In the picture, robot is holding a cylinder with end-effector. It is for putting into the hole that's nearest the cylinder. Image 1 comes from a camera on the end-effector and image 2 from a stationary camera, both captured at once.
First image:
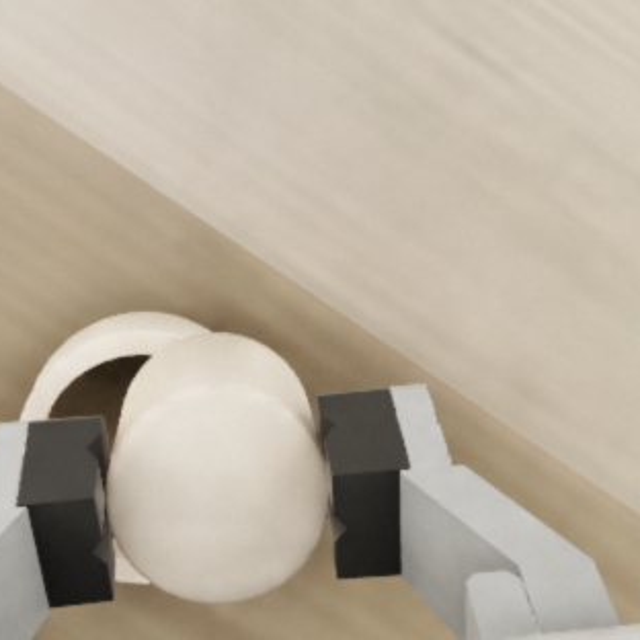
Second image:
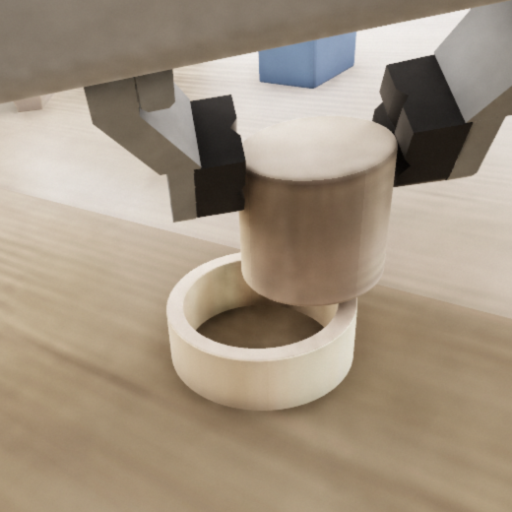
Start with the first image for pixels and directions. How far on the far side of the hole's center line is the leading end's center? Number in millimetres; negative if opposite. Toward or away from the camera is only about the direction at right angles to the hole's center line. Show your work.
The first image: leading end at [216, 424], hole at [141, 458]
The second image: leading end at [310, 268], hole at [257, 299]
Let g be the gap along the axis, d the offset away from the first image's camera, and s the offset to the right in the first image
s ≈ 11.3 mm
In the first image it looks -6.7 mm out along the axis: 0.34 g + 0.94 d - 0.08 s = -6.7
In the second image it looks 6.6 mm out along the axis: 0.8 g - 0.6 d - 0.01 s = 6.6
Solving: g = 3.0 mm, d = -7.2 mm
Answer: -7.2
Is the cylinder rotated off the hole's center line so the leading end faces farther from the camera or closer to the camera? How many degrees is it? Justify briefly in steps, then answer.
If it were straight, the cylinder would be seen about 18° from end-on
It's seen about 19° from end-on
Its tail end leans 19 - 18 = 1° farther from the camera, so its leading end points closer to the camera
Answer: 1 degree closer
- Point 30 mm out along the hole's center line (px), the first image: [129, 539]
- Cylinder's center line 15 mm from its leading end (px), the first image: [216, 458]
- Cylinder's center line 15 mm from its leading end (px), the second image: [311, 208]
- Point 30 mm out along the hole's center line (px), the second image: [253, 175]
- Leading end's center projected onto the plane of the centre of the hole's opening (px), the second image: [309, 279]
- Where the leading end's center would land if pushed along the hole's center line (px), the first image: [215, 418]
